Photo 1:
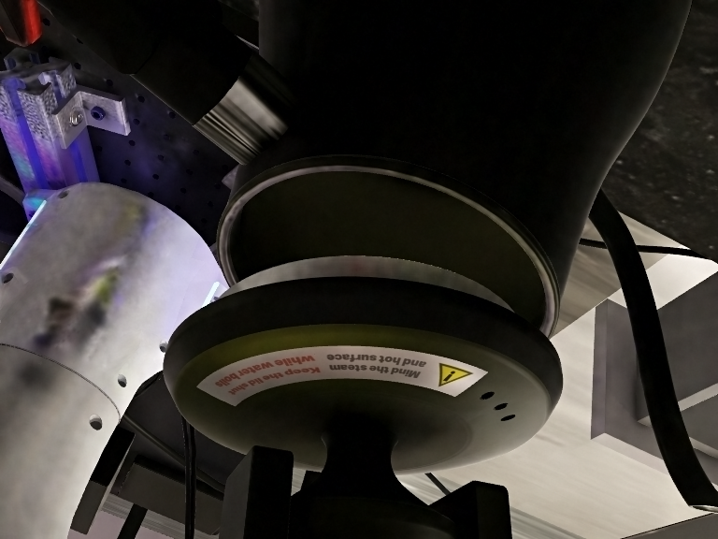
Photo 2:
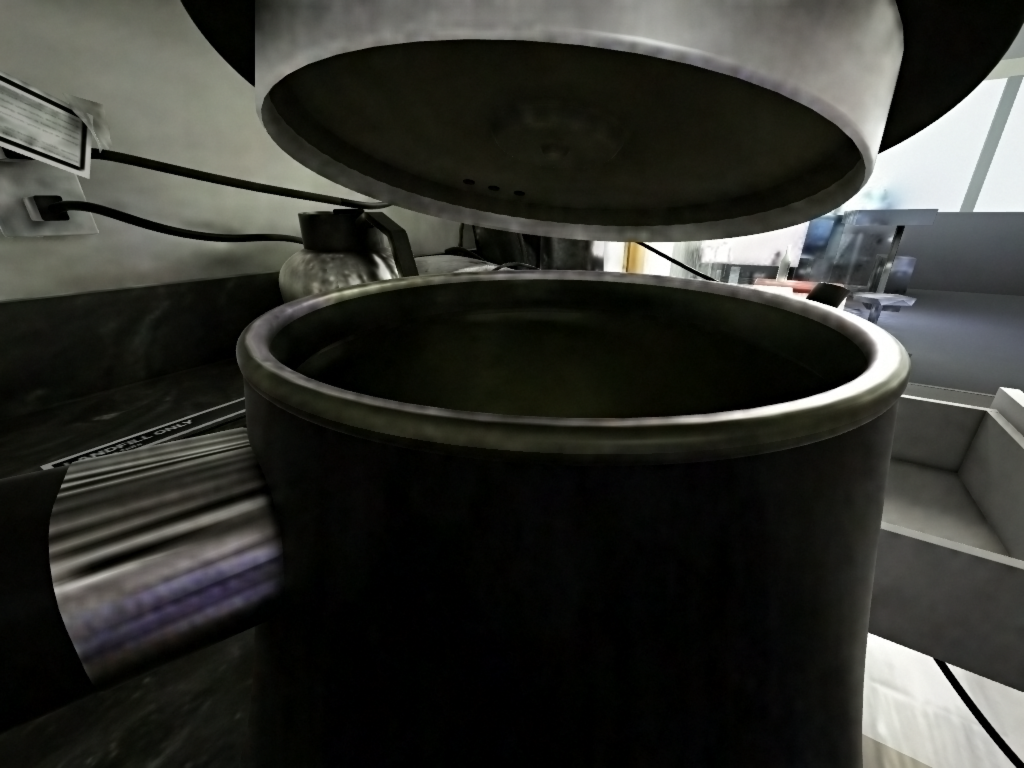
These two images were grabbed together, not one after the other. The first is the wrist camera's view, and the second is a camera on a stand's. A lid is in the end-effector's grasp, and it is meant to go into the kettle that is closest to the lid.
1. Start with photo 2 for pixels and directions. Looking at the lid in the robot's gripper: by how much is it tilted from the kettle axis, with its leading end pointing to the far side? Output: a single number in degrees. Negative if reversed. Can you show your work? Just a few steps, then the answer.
If it were straight, the lid would be seen about 92° from end-on
It's seen about 104° from end-on
Its back end leans 104 - 92 = 12° to the far side, so its leading end points to the near side
Answer: -12

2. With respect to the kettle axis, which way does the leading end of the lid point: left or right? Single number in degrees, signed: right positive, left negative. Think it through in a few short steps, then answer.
Leading end at (549, 195)
20 mm back along its center line: (570, 30)
If it were straight, that would be at (554, 12)
The difference has a component of 16.7 px right
At about 8.12 px/mm, that's 16.7 / 8.12 = 2.1 mm
Its back end leans asin(2.1 / 20) = 6° that way, so its leading end points left
Answer: -6

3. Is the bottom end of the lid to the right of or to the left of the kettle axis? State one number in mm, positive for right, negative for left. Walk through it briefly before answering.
Leading end at (549, 195), kettle at (551, 302)
Gap along the axis ≈ 14.7 mm
Pushed straight in, it lands at (546, 302)
Its miss has a component of 5.6 px left
Scale that way ≈ 6.67 px/mm
Offset = 5.6 / 6.67 = 0.8 mm
Answer: -0.8

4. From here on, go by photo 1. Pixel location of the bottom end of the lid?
(363, 345)

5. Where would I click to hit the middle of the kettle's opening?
(379, 296)

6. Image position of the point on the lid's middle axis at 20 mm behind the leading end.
(359, 432)

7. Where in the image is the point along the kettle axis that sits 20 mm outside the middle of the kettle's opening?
(357, 367)

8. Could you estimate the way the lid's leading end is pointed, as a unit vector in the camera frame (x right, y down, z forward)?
[0.04, -0.83, 0.56]

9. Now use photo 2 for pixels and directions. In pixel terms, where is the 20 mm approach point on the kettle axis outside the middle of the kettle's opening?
(556, 151)

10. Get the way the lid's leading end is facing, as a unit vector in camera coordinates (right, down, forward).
[-0.12, 0.98, 0.19]

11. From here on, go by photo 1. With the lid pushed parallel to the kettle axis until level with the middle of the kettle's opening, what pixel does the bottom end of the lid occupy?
(378, 293)

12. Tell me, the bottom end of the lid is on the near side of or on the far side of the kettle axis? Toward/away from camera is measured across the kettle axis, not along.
Near side

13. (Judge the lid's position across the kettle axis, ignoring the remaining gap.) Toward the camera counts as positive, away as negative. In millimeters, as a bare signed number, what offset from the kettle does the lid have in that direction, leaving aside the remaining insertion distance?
0.8
